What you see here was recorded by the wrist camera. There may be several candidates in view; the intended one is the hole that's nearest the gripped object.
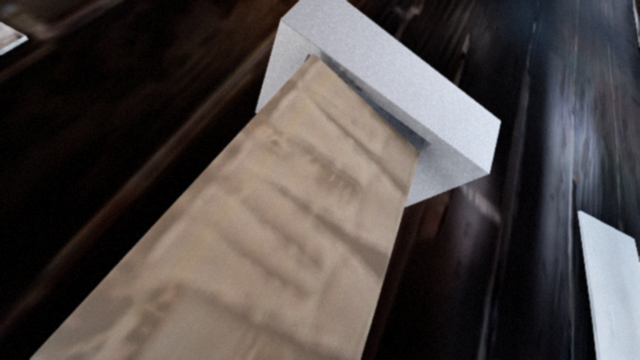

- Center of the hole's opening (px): (367, 105)
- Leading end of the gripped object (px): (368, 107)
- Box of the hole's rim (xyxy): [302, 53, 432, 151]
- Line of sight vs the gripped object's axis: 36.9 degrees
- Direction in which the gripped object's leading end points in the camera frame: [0.40, -0.71, 0.59]
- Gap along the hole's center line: 5.5 mm
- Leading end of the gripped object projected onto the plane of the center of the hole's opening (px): (372, 99)
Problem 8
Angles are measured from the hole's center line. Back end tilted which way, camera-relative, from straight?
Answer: Toward the camera.
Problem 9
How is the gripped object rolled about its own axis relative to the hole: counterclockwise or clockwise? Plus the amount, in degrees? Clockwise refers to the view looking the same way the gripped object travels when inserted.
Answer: Clockwise, 7.5 degrees
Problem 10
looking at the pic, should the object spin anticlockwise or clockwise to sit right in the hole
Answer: anticlockwise
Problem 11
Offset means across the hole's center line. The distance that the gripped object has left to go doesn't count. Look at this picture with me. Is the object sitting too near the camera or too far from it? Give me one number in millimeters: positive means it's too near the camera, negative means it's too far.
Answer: +4.6 mm
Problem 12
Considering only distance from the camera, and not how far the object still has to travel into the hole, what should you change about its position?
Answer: Move it farther from the camera
